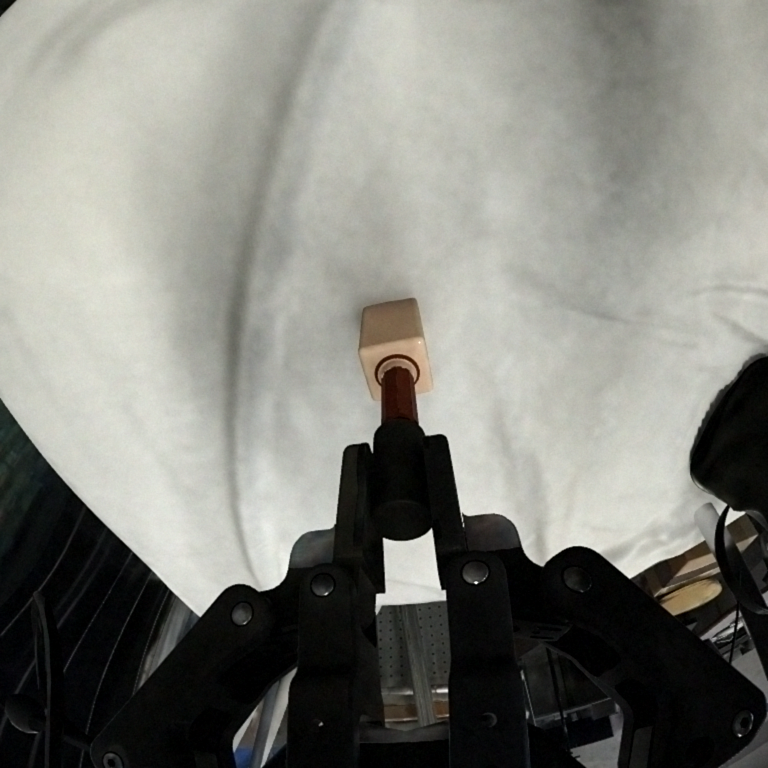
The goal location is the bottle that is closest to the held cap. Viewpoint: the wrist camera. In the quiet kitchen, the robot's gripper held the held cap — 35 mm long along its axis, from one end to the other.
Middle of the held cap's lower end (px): (399, 439)
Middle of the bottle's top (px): (400, 427)
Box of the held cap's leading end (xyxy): [373, 418, 425, 458]
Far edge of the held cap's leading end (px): (400, 459)
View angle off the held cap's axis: 38 deg
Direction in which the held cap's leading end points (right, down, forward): [0.01, -0.50, 0.87]
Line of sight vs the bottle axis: 42 deg
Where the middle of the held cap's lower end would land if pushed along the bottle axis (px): (398, 426)
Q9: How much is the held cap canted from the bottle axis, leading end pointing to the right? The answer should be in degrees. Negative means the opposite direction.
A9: 1
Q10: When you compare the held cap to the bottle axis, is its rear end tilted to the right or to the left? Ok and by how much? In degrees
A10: Left, 1 deg
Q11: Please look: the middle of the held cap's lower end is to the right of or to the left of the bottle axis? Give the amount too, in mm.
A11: Left, 0.4 mm
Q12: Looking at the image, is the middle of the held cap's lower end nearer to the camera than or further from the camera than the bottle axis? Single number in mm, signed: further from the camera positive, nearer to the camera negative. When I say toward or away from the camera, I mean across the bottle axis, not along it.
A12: -0.6
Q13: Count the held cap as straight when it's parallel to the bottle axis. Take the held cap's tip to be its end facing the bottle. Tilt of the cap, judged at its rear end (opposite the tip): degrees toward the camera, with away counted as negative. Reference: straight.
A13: 5°
